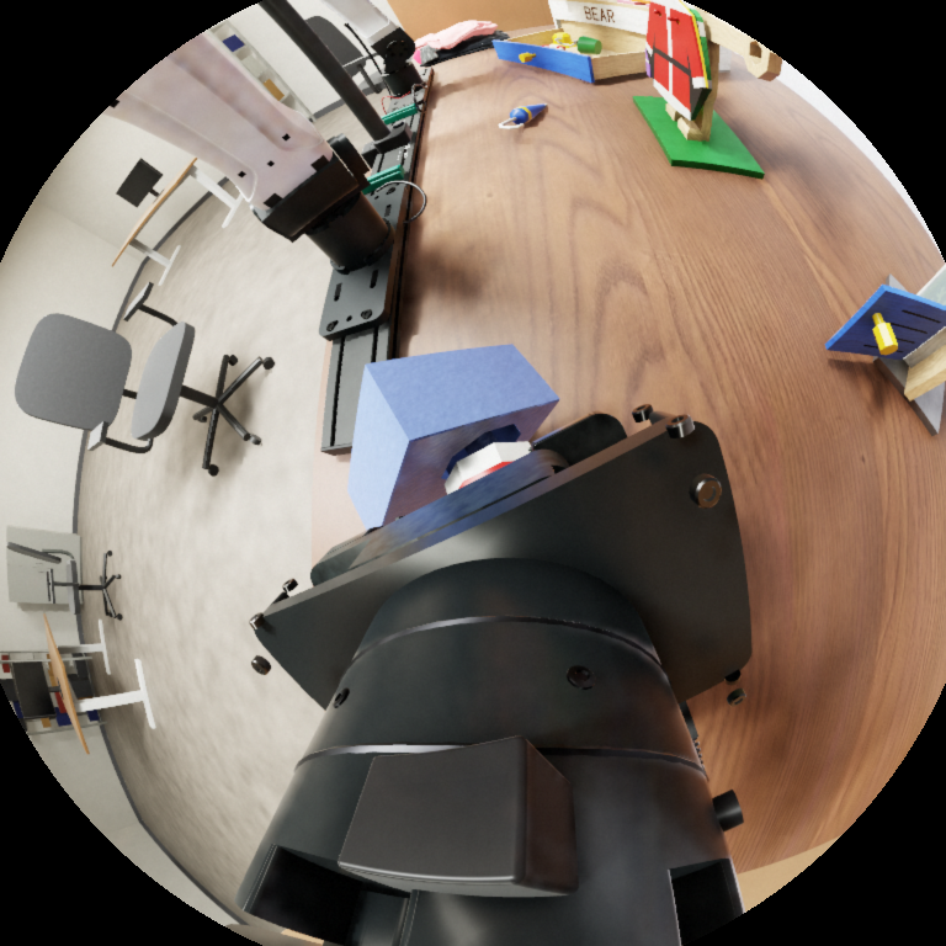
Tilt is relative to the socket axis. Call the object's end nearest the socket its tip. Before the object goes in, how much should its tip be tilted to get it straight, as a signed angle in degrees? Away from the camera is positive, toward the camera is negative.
-10°
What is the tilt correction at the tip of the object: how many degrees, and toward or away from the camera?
10° toward the camera
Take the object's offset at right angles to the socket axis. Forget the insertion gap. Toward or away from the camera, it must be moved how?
Away from the camera
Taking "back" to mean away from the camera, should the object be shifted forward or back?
back
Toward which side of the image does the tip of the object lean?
Right
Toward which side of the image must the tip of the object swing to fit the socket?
Left
